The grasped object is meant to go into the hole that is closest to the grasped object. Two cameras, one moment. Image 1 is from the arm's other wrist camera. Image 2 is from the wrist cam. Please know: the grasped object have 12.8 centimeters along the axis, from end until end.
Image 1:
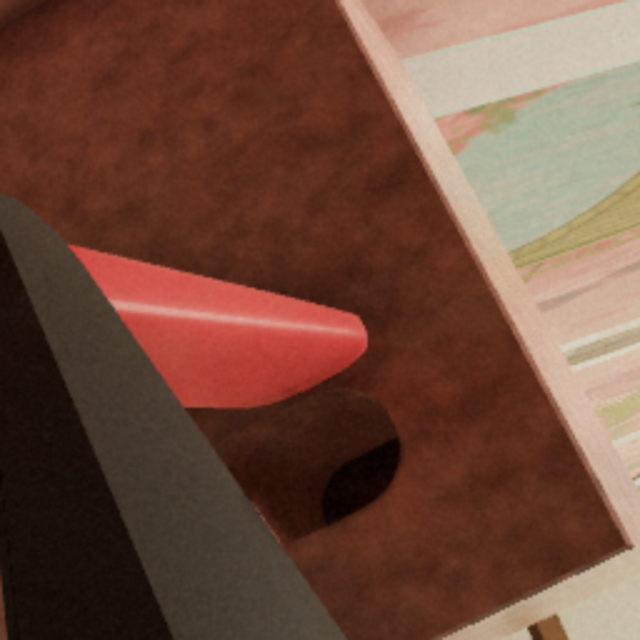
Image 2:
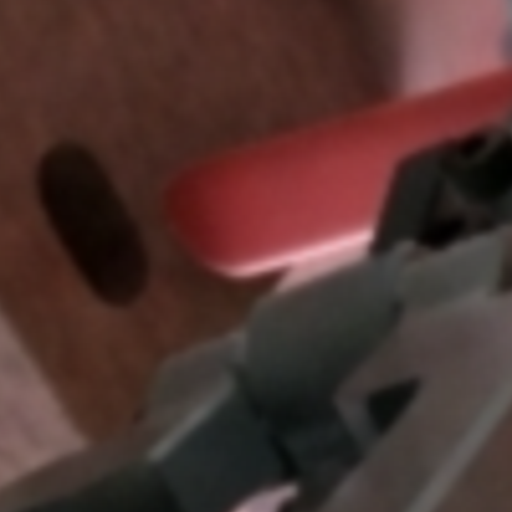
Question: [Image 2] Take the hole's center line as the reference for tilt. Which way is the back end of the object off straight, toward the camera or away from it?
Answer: Toward the camera, by 5°.
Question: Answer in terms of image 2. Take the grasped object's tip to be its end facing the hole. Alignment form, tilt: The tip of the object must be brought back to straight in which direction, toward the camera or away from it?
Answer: The tip must be brought back 5° toward the camera.
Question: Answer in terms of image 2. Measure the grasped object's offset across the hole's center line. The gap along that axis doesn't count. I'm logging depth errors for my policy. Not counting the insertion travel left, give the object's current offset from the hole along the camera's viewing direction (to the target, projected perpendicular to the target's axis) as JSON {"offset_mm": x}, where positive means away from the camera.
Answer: {"offset_mm": 9.1}
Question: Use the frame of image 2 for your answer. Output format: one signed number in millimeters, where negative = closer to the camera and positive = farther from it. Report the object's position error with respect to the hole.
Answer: 9.1
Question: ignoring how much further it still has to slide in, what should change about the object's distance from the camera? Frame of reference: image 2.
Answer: make it closer
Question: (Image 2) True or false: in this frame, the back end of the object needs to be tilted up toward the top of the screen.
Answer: False
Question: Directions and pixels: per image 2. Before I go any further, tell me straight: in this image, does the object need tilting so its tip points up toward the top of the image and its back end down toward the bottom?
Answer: Yes
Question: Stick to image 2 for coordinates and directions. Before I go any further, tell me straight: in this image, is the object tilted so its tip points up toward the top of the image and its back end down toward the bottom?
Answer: No
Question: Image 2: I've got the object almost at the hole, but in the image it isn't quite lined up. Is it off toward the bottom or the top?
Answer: bottom
